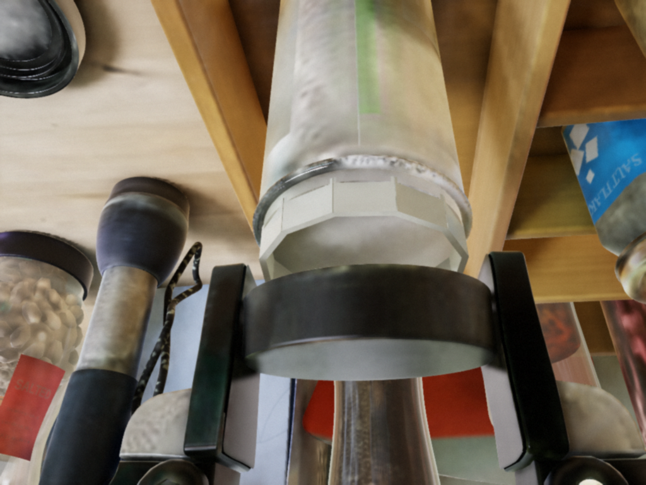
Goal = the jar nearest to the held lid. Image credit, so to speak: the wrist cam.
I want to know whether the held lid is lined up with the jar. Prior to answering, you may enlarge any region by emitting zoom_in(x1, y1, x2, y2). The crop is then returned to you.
zoom_in(200, 30, 570, 400)
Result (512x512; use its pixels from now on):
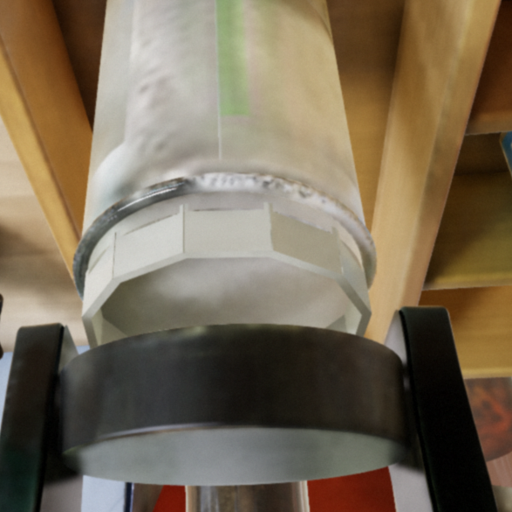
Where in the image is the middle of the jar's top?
x=224, y=335
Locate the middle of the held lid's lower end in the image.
x=228, y=380
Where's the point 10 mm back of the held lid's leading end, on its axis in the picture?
x=231, y=447
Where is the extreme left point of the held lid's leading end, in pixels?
x=63, y=386
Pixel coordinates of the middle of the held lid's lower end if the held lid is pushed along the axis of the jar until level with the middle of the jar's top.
x=227, y=338
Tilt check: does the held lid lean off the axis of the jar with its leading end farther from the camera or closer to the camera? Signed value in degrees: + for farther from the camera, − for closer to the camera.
-12
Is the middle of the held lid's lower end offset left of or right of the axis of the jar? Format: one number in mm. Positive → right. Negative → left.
0.4
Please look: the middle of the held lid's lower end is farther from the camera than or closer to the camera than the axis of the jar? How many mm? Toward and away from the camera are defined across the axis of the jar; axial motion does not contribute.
farther, 0.7 mm
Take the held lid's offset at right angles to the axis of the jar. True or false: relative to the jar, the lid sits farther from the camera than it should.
True
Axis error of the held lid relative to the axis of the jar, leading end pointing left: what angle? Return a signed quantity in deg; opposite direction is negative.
1
